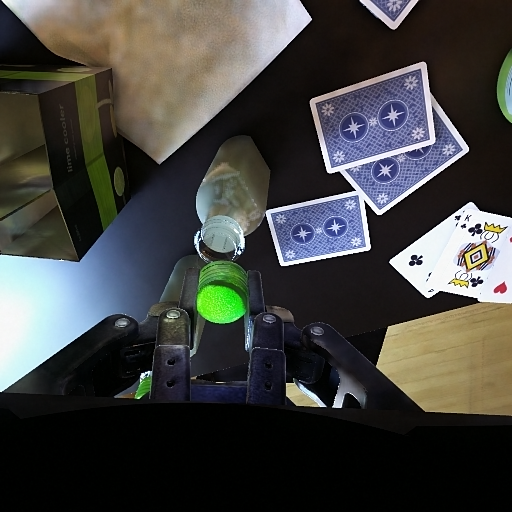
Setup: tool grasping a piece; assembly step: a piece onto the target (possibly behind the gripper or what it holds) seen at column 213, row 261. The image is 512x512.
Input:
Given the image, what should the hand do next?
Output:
Swing the piece's tail end 6° left and 4° away from the camera, pivoting on its leading end. Shift the piece 7.4 mm left. Then guide it straight on.
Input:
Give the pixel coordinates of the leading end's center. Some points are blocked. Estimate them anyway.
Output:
(222, 282)
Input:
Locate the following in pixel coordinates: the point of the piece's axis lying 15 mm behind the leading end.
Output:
(222, 299)
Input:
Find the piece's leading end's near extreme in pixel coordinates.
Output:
(228, 260)
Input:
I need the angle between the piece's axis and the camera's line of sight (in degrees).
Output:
33°
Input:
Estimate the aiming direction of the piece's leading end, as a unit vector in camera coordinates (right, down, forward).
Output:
[-0.05, -0.49, 0.87]
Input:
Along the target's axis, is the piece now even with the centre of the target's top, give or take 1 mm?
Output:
no
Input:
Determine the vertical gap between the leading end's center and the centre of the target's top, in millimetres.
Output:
14.9 mm
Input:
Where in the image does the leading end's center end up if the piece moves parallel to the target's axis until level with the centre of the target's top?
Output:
(226, 266)
